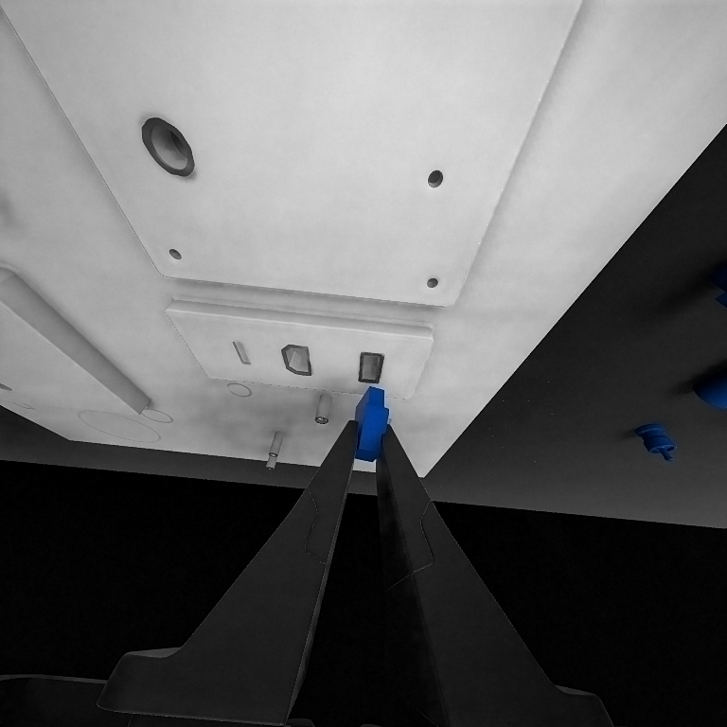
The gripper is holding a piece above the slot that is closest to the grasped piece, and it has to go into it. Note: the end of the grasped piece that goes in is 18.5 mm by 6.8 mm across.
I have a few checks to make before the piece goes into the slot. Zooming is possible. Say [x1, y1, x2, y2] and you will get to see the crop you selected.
[280, 330, 440, 490]
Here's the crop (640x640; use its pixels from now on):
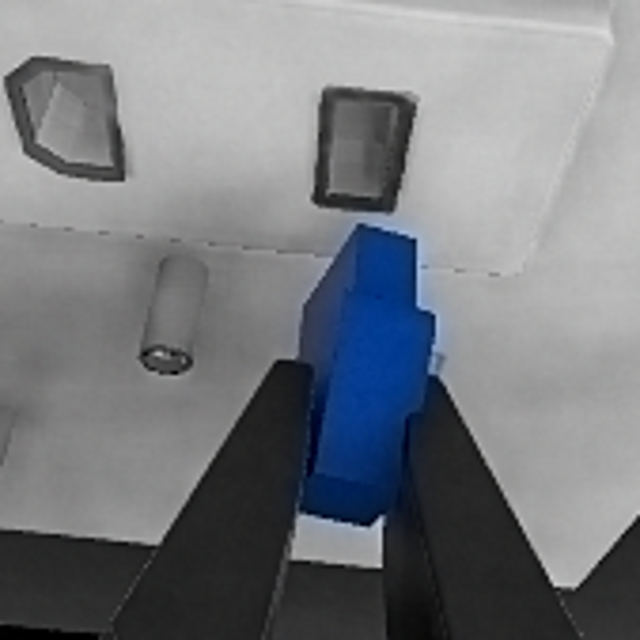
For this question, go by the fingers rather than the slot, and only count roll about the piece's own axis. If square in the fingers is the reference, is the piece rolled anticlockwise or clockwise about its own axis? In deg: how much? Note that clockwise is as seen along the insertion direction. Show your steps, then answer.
Across its leading end, its midline runs from (328, 267) to (384, 282)
Square in the fingers, that would run from (327, 271) to (386, 278)
So it's rolled about 14° clockwise
So: clockwise, 14 degrees
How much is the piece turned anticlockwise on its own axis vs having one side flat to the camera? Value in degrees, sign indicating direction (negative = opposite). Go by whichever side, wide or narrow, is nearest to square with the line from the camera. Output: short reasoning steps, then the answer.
Across its leading end, its midline runs from (328, 267) to (384, 282)
Square to the camera, that would run from (327, 272) to (387, 277)
So it's rolled about 19° clockwise
So: -19
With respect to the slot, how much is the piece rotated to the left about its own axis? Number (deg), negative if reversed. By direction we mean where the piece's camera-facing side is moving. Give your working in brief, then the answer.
Across its leading end, its midline runs from (328, 267) to (384, 282)
Matched to the slot, that would run from (327, 272) to (387, 278)
So it's rolled about 16° to the right
So: -16
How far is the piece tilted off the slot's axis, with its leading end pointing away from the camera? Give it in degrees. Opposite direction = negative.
2
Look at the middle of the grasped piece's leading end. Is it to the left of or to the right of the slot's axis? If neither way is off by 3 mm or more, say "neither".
neither
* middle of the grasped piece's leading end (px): (357, 275)
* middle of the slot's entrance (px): (361, 154)
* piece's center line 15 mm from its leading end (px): (349, 395)
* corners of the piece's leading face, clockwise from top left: (358, 222), (417, 239), (355, 321), (302, 307)
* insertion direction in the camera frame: [0.08, -0.76, 0.65]
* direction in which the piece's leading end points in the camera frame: [0.07, -0.74, 0.67]
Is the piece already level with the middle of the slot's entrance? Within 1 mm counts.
no
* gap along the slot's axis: 18.0 mm
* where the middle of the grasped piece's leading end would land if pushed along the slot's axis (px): (366, 152)
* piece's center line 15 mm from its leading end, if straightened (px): (348, 397)
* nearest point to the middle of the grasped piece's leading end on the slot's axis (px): (351, 276)
